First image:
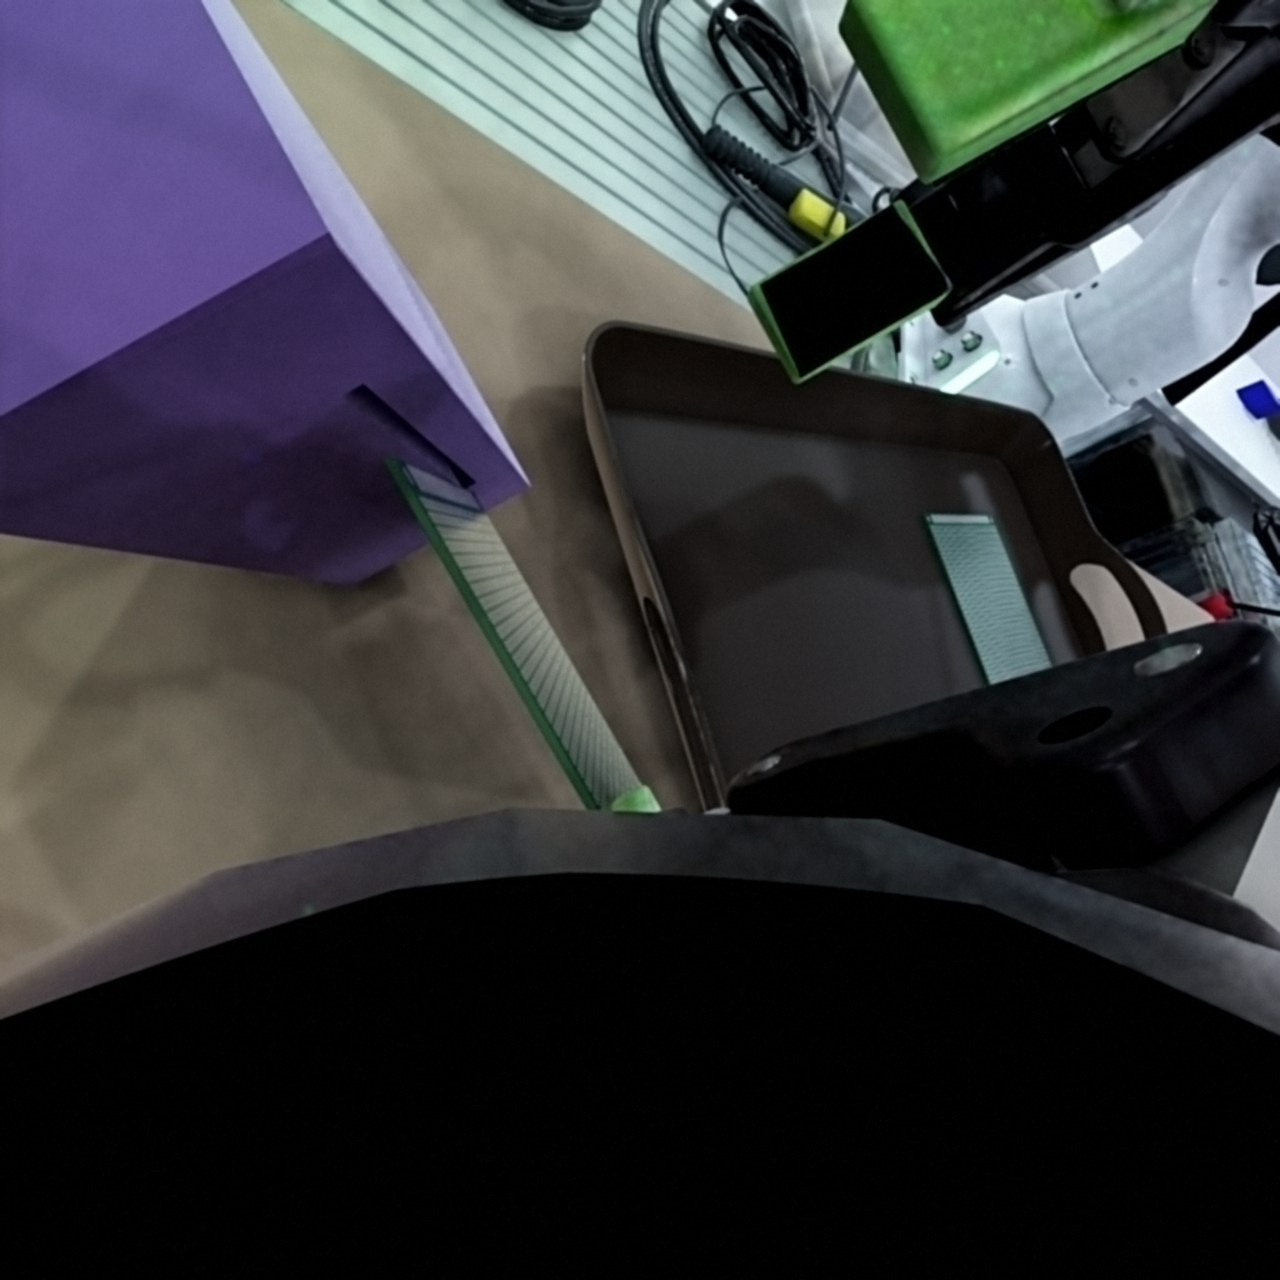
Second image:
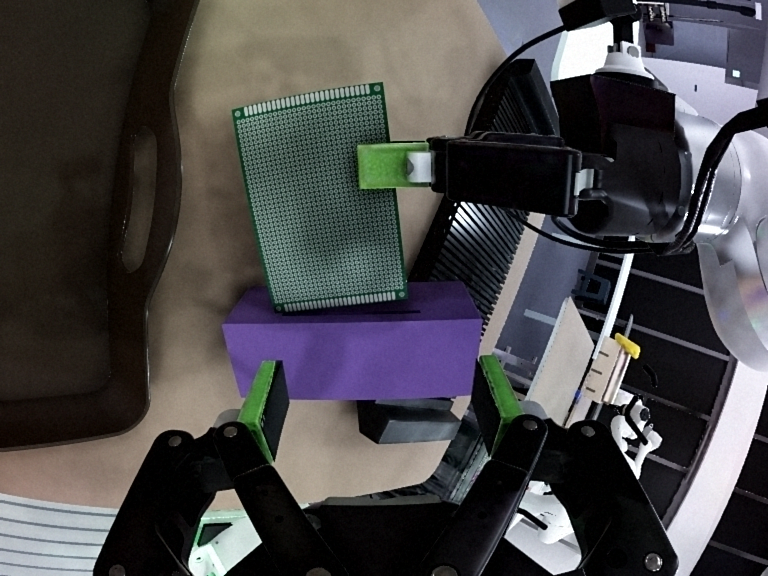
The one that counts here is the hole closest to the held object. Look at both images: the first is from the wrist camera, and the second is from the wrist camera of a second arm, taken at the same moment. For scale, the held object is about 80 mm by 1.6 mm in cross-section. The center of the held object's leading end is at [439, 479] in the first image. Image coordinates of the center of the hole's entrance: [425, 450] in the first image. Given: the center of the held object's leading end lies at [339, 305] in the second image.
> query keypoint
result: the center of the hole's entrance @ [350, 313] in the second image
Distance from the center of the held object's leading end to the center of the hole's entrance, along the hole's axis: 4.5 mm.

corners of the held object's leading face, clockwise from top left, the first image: [383, 460], [392, 455], [473, 491], [468, 495]
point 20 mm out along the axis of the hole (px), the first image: [477, 543]
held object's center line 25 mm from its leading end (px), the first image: [504, 592]
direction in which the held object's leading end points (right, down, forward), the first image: [-0.49, -0.87, -0.11]
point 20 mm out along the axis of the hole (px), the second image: [348, 281]
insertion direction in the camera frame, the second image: [0.02, 0.92, 0.40]
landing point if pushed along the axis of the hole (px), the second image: [340, 312]
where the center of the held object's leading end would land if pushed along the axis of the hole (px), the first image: [428, 459]

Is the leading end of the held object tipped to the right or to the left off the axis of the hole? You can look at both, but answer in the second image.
right

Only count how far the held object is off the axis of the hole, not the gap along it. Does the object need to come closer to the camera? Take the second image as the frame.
Yes.

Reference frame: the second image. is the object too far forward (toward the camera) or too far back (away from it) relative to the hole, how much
too far back, 1.9 mm

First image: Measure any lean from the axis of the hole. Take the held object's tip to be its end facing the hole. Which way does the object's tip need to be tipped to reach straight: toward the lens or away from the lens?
Away from the lens, by 6°.

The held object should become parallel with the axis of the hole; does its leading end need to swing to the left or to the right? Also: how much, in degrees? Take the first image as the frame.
1° right
